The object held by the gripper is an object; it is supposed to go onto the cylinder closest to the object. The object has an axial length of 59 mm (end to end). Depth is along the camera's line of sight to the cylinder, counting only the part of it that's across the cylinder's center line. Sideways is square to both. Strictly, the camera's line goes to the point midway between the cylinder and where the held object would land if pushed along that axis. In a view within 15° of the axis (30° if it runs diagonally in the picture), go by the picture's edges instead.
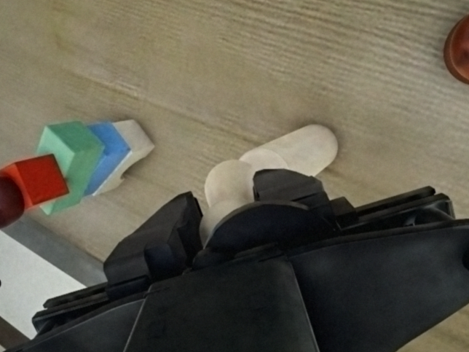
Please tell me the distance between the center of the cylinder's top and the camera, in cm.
19.6 cm
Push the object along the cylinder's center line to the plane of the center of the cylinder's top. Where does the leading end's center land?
[261, 172]
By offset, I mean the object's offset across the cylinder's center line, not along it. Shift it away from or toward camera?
Away
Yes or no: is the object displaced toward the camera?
Yes
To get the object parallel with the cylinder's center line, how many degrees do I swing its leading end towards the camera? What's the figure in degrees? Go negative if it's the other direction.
22.7
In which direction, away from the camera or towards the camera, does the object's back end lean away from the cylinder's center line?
towards
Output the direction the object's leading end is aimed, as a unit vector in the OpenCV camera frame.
[0.06, -0.27, 0.96]
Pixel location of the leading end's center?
[234, 188]
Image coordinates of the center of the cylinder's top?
[260, 179]
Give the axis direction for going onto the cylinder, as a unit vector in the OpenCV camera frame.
[0.50, -0.26, 0.83]
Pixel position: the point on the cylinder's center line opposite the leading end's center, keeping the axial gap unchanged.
[233, 196]
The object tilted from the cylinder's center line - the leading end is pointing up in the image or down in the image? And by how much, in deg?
up, 13.8 degrees
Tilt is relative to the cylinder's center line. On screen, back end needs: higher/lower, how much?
Higher, 13.8°
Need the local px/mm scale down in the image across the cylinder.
2.1
